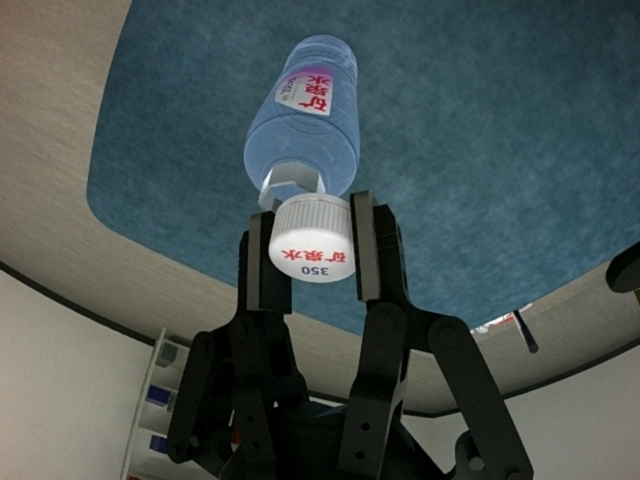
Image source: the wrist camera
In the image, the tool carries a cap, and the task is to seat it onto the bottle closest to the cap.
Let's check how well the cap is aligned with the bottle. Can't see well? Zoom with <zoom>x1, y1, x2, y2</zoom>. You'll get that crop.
<zoom>240, 120, 440, 320</zoom>
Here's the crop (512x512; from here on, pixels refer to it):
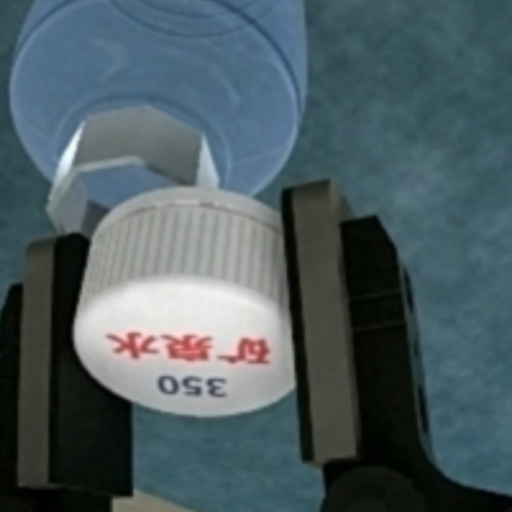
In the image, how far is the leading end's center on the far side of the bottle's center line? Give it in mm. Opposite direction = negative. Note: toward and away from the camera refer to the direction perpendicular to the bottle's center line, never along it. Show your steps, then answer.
Leading end at [201, 264], bottle at [128, 220]
Gap along the axis ≈ 12.6 mm
Pushed straight on, it lands at [208, 207]
Its miss has a component of 26.6 px nearer to the camera
Scale that way ≈ 4.52 px/mm
Offset = 26.6 / 4.52 = 5.9 mm
So: -5.9
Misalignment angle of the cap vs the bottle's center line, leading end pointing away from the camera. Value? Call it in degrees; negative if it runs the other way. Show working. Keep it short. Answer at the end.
Leading end at [201, 264]
10 mm back along its center line: [194, 319]
If it were straight, that would be at [195, 316]
The difference has a component of 2.8 px further from the camera
At about 4.57 px/mm, that's 2.8 / 4.57 = 0.6 mm
Its back end leans asin(0.6 / 10) = 3° that way, so its leading end points nearer to the camera
So: -3
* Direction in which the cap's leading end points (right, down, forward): [0.10, -0.79, 0.60]
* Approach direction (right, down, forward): [0.09, -0.76, 0.65]
